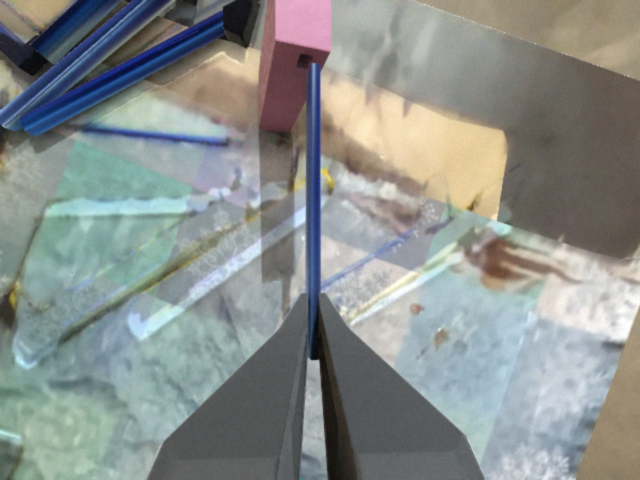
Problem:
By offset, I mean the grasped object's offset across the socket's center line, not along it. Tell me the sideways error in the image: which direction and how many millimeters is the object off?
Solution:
Right, 4.1 mm
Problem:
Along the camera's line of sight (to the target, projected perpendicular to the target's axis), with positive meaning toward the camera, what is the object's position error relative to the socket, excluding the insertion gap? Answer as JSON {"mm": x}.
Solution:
{"mm": 1.4}
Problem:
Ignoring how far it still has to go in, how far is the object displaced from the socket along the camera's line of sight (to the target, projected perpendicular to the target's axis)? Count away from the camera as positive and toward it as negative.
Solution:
-1.4 mm
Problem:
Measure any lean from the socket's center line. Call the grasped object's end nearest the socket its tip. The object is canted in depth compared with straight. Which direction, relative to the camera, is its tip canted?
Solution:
Away from the camera
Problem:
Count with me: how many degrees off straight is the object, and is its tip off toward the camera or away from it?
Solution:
6 degrees, away from the camera.
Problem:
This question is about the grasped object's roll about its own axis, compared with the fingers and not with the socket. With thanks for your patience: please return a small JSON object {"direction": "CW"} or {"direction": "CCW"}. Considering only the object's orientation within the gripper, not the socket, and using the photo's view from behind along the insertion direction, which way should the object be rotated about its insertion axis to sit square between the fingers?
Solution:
{"direction": "CCW"}
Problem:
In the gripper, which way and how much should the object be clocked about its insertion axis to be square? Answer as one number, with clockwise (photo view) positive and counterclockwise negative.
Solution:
-18°
